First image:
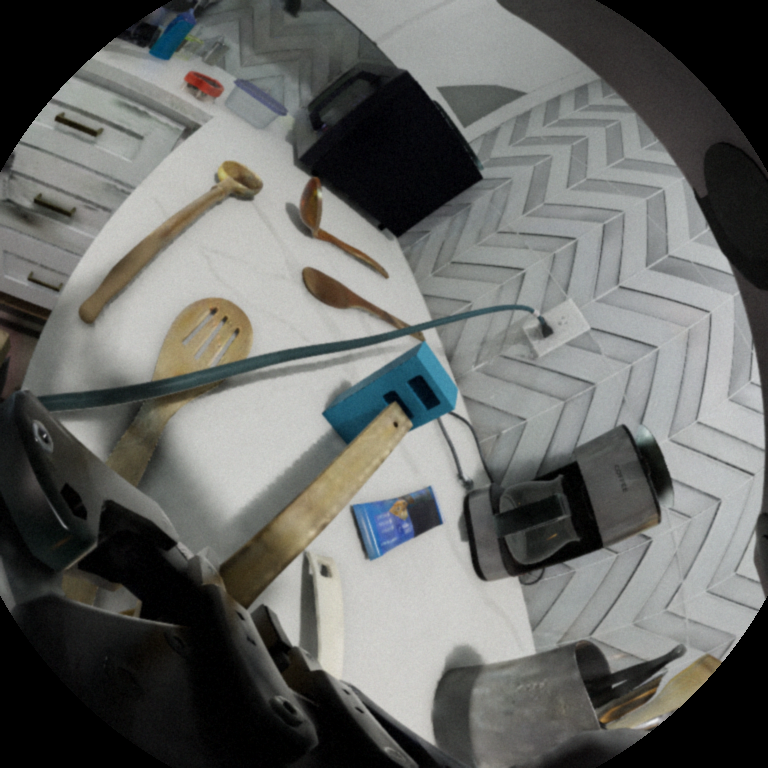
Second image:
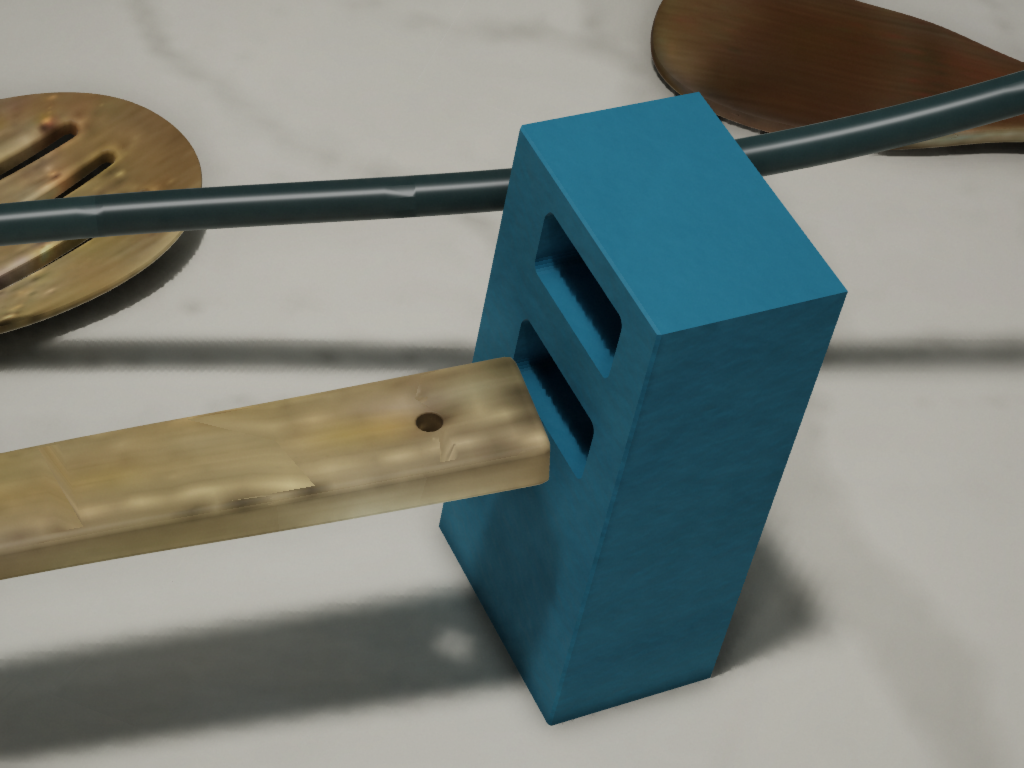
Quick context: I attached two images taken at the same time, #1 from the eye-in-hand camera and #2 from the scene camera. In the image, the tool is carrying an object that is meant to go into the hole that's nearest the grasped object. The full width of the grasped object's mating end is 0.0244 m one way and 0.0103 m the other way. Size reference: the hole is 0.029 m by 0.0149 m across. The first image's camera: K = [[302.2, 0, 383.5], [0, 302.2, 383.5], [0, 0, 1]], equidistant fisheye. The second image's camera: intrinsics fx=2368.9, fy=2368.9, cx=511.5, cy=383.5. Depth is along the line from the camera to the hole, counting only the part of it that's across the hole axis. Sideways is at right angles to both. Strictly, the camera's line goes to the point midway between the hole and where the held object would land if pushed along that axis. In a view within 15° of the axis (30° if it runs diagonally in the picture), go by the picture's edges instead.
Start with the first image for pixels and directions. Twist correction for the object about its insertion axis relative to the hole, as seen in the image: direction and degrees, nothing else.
clockwise 5°
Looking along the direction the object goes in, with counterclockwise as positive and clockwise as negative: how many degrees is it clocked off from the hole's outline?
5°
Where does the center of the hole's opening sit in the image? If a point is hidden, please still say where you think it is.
[397, 407]
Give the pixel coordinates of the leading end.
[400, 414]
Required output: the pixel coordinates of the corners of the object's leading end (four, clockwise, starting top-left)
[387, 405], [396, 400], [414, 424], [405, 429]
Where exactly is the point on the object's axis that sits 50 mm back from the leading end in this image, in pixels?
[369, 448]
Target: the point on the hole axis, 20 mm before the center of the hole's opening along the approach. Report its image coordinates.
[390, 420]
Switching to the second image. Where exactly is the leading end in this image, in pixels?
[533, 417]
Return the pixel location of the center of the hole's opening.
[551, 397]
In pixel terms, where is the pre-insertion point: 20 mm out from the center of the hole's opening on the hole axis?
[449, 422]
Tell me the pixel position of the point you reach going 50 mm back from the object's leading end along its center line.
[251, 475]
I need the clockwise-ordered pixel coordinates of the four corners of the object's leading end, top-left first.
[514, 351], [554, 445], [553, 484], [513, 390]
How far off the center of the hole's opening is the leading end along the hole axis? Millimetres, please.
6 mm
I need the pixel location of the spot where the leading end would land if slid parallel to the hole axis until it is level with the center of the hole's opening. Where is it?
[565, 409]
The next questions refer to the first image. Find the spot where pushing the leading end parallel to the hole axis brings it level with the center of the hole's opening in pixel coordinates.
[402, 410]
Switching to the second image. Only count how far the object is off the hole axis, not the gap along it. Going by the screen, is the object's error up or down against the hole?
The error is down on the screen.
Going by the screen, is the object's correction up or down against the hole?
The correction is up on the screen.
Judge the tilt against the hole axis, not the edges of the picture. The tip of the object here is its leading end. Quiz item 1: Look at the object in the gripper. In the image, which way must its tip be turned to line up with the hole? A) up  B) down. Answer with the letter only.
A
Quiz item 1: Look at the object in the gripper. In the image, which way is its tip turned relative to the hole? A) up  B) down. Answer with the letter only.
B
